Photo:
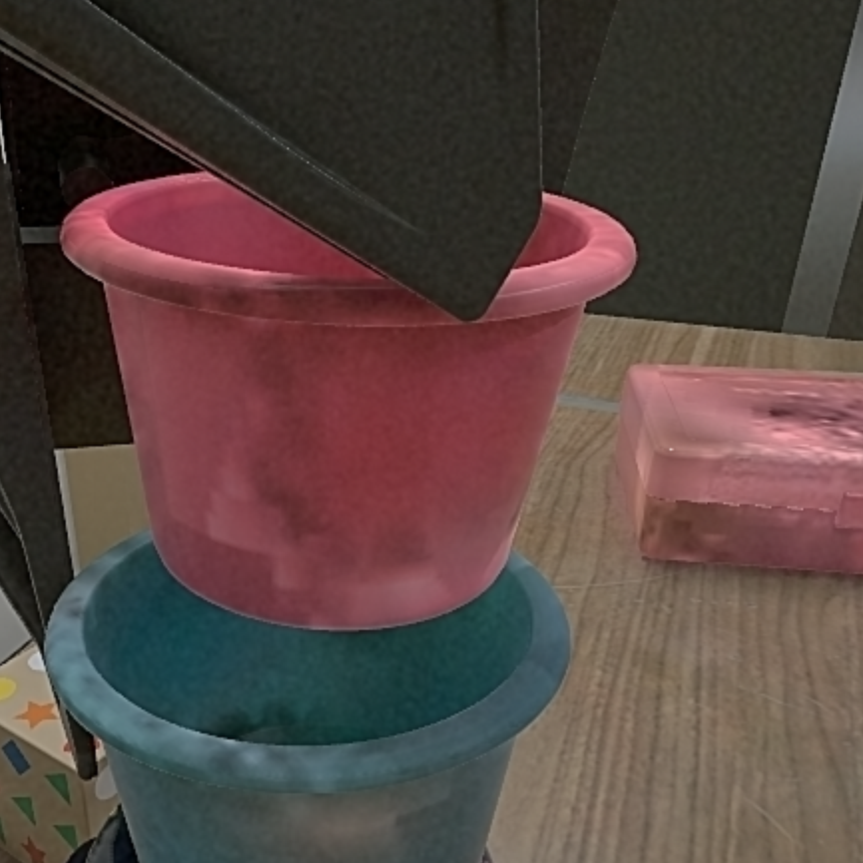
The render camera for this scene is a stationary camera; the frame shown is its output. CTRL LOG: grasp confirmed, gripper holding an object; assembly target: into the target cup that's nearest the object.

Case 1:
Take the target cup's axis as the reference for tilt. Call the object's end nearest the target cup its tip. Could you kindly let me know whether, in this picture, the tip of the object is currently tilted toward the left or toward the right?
The tip is tilted toward the left.
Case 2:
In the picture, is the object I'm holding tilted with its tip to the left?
Yes
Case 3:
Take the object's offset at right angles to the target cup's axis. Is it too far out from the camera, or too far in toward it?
Too far out from the camera, 8 mm.
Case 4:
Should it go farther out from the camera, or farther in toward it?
Farther in toward the camera, 8 mm.
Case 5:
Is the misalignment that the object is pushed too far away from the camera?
Yes
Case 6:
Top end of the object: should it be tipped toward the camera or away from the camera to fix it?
away
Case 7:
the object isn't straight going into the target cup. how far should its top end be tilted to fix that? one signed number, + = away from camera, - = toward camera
+1.6°
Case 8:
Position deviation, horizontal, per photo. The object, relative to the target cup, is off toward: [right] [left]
Right
